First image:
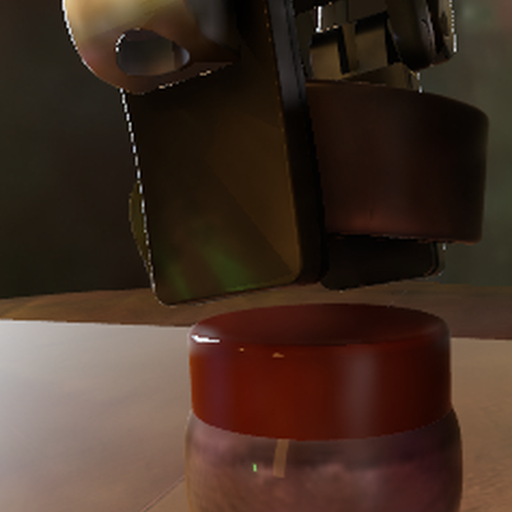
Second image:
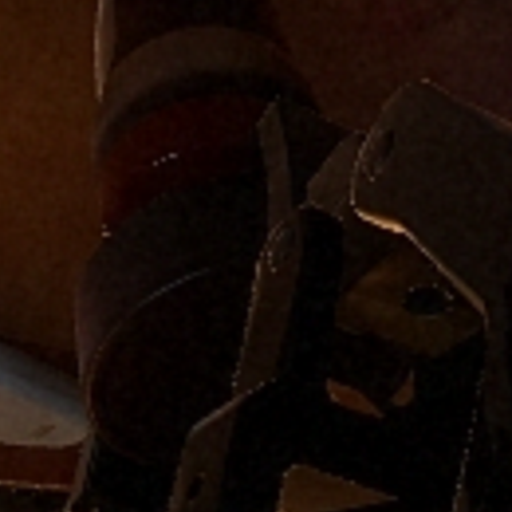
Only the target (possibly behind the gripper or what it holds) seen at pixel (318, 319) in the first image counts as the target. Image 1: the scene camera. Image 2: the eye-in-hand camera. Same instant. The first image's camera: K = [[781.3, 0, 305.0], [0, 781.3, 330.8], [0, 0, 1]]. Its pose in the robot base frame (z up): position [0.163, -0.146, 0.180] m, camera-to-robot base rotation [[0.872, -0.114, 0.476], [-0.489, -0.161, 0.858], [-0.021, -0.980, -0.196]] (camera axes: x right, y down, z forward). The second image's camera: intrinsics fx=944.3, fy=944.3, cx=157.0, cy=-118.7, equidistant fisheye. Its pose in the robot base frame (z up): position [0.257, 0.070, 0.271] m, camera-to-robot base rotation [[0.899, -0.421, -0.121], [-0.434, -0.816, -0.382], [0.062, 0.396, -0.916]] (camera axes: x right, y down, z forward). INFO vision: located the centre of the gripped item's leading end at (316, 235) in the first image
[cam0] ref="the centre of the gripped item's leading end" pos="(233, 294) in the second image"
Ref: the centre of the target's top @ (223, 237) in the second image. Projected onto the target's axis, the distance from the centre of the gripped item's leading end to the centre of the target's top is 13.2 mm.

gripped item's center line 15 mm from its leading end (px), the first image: (322, 137)
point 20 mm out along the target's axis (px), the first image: (315, 191)
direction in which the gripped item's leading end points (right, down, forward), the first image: [-0.05, 0.99, 0.11]
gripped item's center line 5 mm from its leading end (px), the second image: (240, 315)
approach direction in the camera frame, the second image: [-0.06, -0.40, 0.92]
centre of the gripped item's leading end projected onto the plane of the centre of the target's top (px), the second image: (223, 236)
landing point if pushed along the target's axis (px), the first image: (318, 319)
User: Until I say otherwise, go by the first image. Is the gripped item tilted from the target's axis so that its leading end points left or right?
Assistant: left
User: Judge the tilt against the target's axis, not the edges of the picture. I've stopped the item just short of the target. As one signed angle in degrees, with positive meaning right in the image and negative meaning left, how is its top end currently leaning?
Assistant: 4.3°
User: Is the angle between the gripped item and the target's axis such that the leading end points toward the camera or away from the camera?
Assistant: toward
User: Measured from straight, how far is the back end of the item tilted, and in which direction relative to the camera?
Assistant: 4.8°, away from the camera
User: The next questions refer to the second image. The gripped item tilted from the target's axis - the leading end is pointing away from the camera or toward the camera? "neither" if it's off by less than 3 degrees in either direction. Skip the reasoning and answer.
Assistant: away
